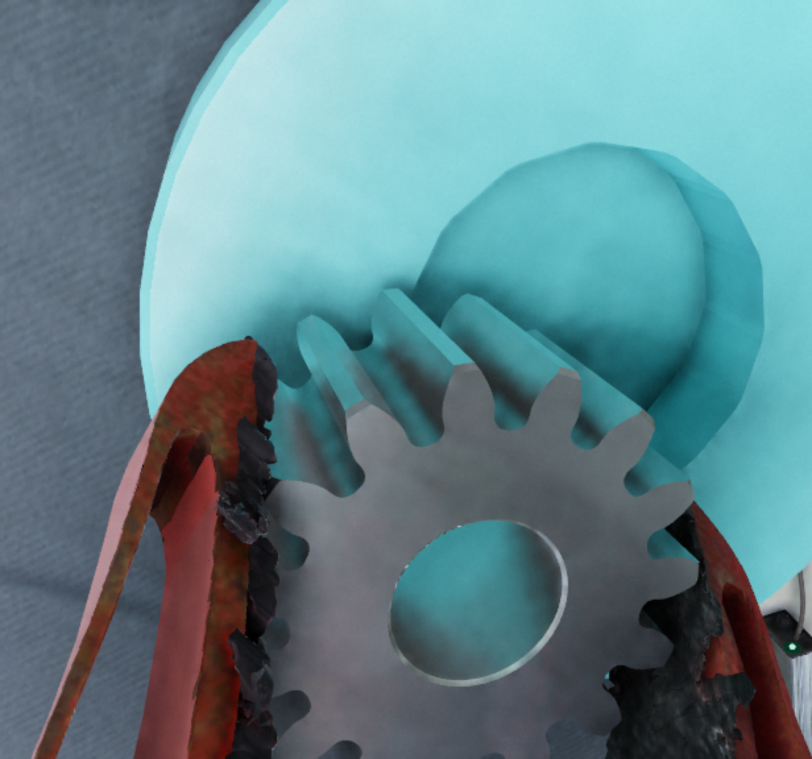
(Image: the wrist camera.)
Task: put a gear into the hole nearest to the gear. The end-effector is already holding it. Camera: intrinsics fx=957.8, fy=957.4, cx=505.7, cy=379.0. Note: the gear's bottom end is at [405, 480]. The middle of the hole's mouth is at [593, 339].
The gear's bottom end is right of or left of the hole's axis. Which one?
left
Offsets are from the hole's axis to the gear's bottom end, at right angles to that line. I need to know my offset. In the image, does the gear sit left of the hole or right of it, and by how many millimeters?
Left of it, 23.5 mm
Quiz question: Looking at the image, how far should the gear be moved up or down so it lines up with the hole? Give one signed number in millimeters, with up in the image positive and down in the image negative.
+11.7 mm
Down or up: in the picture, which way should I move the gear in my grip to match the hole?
up
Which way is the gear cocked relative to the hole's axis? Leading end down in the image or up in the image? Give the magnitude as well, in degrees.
down, 1 degree
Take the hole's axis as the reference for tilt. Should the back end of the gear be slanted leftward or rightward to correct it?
It should be slanted leftward.
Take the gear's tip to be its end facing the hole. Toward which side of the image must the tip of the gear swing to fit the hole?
Right
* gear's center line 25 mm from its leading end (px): [479, 602]
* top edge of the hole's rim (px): [600, 141]
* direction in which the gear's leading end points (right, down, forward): [-0.34, -0.32, 0.89]
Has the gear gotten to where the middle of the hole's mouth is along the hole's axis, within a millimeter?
no
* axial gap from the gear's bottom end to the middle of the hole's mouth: 0.64 cm
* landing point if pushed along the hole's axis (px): [395, 455]
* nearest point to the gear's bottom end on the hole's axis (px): [614, 357]
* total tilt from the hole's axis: 4 degrees
